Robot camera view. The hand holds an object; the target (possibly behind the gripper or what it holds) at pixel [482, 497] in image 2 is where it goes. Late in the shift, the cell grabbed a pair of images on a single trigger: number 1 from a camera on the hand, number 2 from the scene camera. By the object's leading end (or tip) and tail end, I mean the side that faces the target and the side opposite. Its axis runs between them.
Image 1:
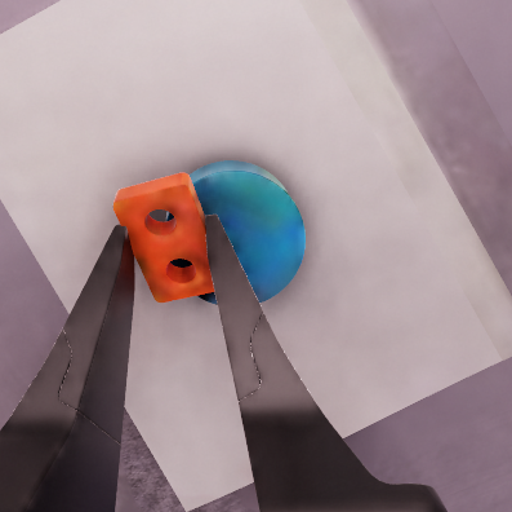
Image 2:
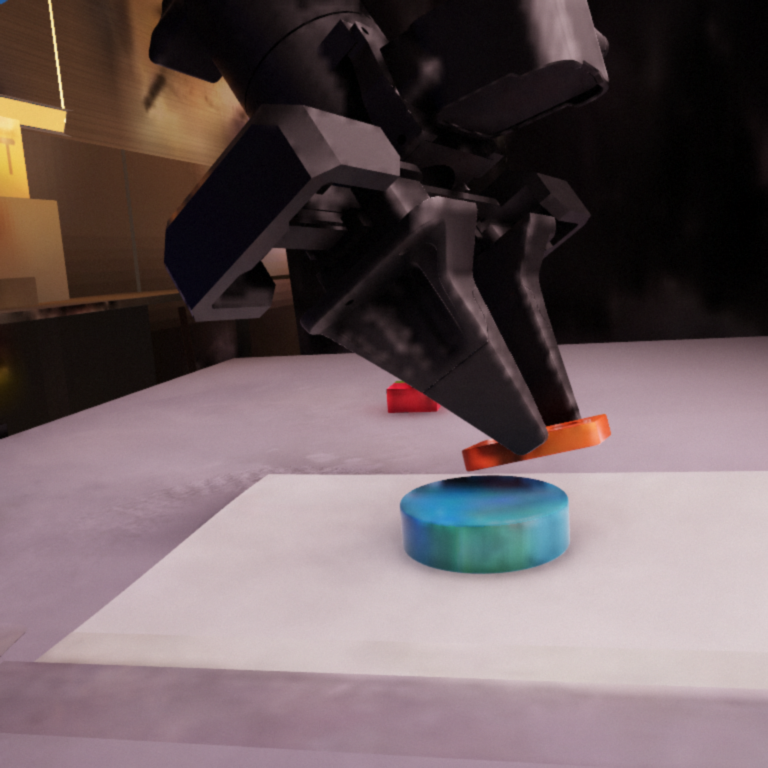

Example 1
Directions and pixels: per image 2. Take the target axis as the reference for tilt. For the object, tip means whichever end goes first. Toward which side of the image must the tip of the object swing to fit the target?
Left

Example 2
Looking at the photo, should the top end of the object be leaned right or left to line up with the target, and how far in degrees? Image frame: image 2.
Right, 12°

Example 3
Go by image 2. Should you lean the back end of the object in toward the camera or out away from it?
toward

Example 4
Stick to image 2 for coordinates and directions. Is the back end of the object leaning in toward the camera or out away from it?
away

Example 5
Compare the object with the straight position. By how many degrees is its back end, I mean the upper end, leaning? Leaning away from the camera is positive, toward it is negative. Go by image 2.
+9°

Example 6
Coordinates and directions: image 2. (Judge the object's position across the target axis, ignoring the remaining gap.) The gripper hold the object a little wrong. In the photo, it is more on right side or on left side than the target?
Right side

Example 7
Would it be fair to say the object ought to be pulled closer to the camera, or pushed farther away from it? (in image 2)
pulled

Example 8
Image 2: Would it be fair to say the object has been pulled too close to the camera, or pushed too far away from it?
pushed

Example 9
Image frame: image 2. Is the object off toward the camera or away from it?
away
